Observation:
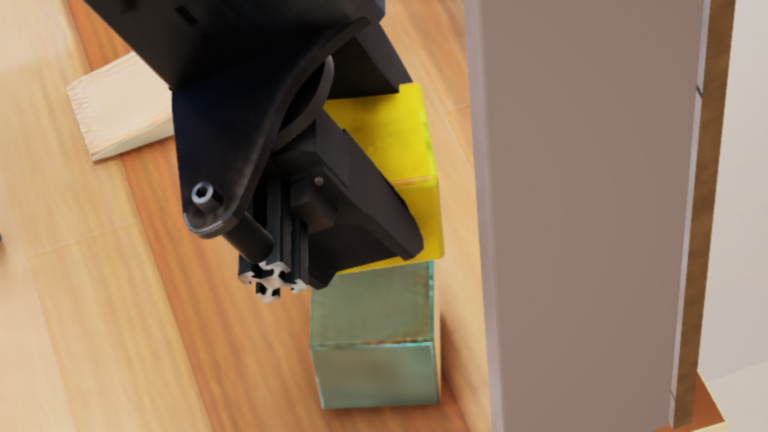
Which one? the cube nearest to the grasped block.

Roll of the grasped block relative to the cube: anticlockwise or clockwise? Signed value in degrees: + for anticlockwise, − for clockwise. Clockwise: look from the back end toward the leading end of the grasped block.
8

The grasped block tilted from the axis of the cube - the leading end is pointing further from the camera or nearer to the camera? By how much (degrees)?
0°

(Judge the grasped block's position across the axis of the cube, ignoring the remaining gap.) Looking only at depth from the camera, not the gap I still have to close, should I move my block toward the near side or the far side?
Toward the near side.

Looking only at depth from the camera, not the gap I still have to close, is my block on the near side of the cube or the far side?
It's on the far side.

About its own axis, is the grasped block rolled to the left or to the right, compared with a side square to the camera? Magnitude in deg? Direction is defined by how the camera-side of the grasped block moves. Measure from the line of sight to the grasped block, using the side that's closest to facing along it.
1° right
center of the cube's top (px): [371, 291]
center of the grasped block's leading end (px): [374, 219]
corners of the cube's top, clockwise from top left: [311, 242], [433, 237], [435, 342], [307, 347]
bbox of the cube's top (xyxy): [307, 237, 435, 347]
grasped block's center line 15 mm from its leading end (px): [368, 178]
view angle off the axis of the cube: 35°
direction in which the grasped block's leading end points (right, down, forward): [0.08, 0.60, 0.79]
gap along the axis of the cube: 24.1 mm
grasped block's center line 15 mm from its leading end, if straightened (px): [368, 178]
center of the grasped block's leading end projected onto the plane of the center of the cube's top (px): [382, 280]
